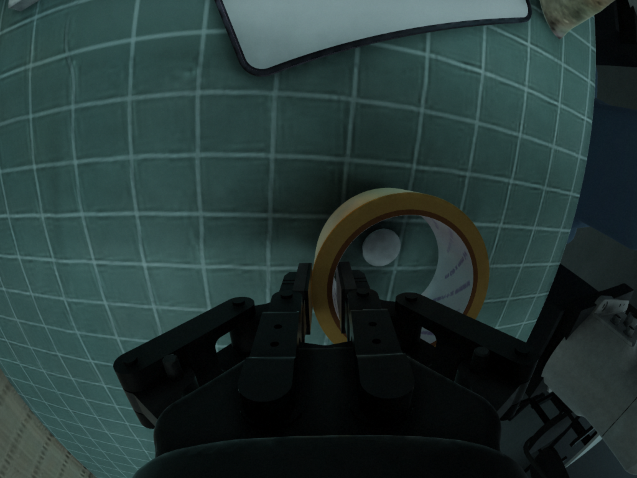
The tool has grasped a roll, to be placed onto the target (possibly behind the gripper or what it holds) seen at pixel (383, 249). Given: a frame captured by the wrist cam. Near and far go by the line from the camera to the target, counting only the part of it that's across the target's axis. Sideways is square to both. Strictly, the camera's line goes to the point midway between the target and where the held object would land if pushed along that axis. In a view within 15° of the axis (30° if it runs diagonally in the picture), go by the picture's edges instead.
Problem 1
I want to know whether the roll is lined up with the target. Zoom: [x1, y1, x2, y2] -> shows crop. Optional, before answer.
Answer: [310, 180, 510, 380]
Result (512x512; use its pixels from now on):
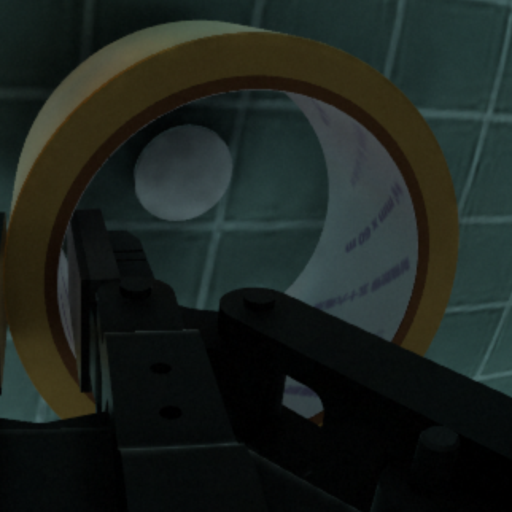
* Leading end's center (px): (196, 203)
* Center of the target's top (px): (187, 178)
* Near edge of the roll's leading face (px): (86, 58)
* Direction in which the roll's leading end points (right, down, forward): [0.03, -0.21, 0.98]
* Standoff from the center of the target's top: 12.7 mm
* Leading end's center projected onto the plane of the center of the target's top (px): (180, 182)
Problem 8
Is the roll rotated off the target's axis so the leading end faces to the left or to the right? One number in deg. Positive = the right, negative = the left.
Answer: 0
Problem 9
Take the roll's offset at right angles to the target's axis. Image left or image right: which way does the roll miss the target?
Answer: Image left
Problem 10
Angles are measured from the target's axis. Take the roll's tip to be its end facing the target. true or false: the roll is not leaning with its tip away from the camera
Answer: false
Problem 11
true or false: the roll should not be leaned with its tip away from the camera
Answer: true
